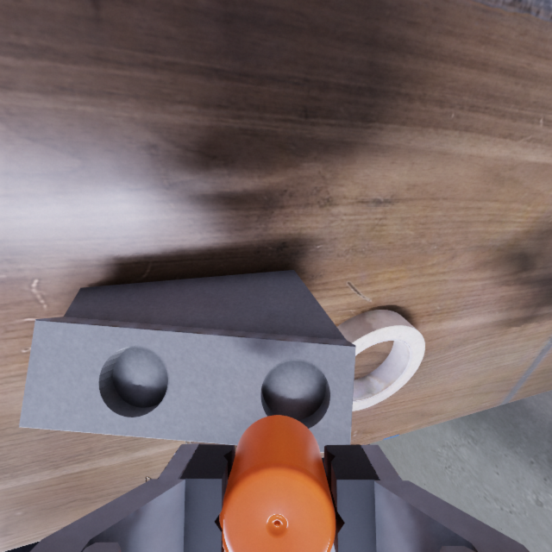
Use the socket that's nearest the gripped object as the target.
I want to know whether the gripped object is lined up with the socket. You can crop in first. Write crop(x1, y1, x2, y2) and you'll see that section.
crop(110, 252, 410, 552)
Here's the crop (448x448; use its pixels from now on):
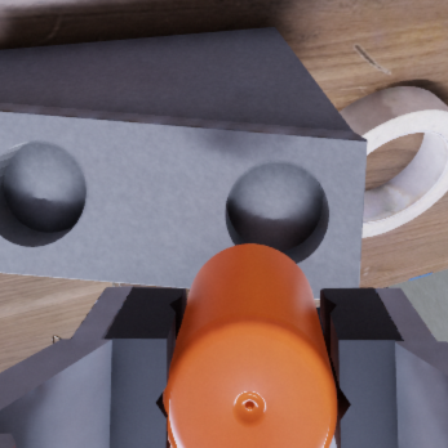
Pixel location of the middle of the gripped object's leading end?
(250, 308)
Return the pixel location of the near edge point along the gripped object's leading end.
(244, 243)
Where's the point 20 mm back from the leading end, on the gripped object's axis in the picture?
(249, 386)
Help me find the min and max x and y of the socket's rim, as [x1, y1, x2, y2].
[225, 160, 329, 267]
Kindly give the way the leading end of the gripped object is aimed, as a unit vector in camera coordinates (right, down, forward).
[0.01, 0.07, 1.00]
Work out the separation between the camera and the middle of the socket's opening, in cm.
13.0 cm
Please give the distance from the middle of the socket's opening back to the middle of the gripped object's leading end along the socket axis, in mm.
35 mm
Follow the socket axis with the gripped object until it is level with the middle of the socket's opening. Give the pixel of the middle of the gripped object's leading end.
(249, 238)
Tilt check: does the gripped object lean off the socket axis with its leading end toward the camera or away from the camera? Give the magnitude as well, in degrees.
toward, 1°
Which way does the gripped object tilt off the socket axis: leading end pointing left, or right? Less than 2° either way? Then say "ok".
ok
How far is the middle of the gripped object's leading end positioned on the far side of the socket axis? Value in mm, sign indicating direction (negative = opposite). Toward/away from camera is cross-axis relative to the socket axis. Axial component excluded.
6
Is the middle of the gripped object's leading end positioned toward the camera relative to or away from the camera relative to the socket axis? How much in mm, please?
away, 6 mm
